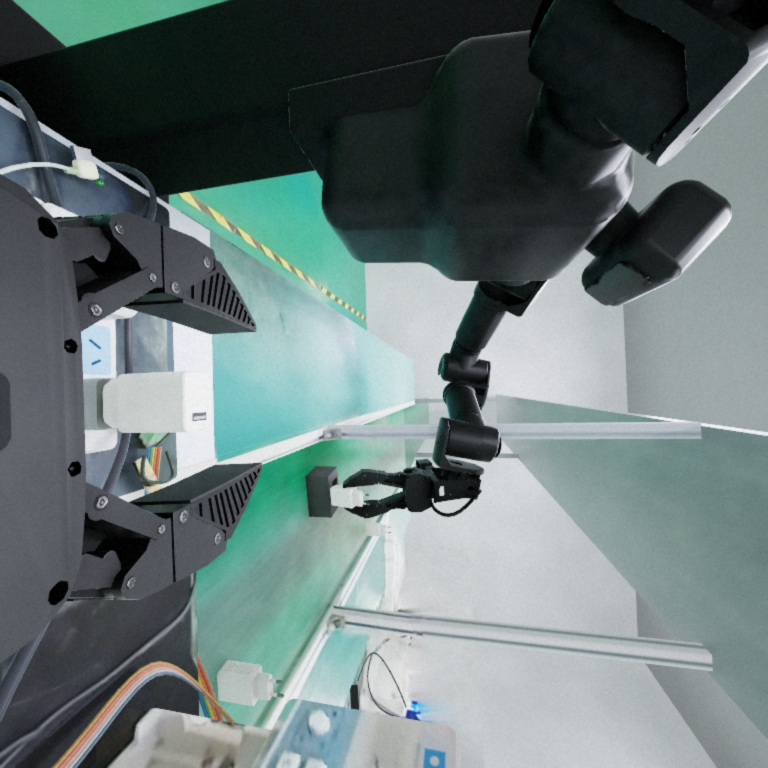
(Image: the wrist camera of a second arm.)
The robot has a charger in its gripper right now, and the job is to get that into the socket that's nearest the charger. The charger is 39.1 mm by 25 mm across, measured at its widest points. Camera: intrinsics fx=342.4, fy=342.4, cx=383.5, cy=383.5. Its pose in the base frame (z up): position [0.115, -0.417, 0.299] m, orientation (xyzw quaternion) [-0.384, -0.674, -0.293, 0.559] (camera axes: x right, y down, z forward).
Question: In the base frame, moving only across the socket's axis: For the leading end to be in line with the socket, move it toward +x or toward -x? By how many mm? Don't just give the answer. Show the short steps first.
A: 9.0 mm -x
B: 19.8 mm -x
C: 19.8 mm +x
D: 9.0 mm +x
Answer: Move toward the bottom of the picture ≈ -13.0 mm, along [0.97, 0.25, 0.00]
Move away from the viewer ≈ 28.9 mm, along [-0.25, 0.97, 0.00]
x: -13.0 × 0.97 + 28.9 × -0.25 = -19.8 mm
Answer: B

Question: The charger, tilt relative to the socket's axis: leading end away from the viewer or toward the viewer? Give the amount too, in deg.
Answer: 16° away

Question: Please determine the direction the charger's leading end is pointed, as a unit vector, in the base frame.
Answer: [-0.15, 0.25, -0.96]

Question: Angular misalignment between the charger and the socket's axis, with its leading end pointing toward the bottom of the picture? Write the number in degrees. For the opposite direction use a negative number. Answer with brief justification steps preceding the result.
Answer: Leading end at (333, 494)
50 mm back along its center line: (353, 497)
If it were straight, that would be at (356, 495)
The difference has a component of 2.0 px toward the bottom of the picture
At about 0.5 px/mm, that's 2.0 / 0.5 = 4.0 mm
Its rear end leans asin(4.0 / 50) = 5° that way, so its leading end points toward the top of the picture
Answer: -5

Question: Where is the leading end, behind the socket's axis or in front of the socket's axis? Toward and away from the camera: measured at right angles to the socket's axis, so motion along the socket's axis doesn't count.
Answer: In front

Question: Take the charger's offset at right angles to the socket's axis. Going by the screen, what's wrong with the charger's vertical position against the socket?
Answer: It's low

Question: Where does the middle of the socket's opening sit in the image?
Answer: (335, 488)

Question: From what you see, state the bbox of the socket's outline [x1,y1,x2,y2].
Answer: [332, 476, 338, 501]

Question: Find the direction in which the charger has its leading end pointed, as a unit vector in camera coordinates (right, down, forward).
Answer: [-0.88, 0.04, 0.48]

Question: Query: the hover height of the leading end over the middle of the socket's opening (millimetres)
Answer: 8.2

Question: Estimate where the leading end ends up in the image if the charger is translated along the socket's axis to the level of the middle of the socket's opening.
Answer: (330, 494)
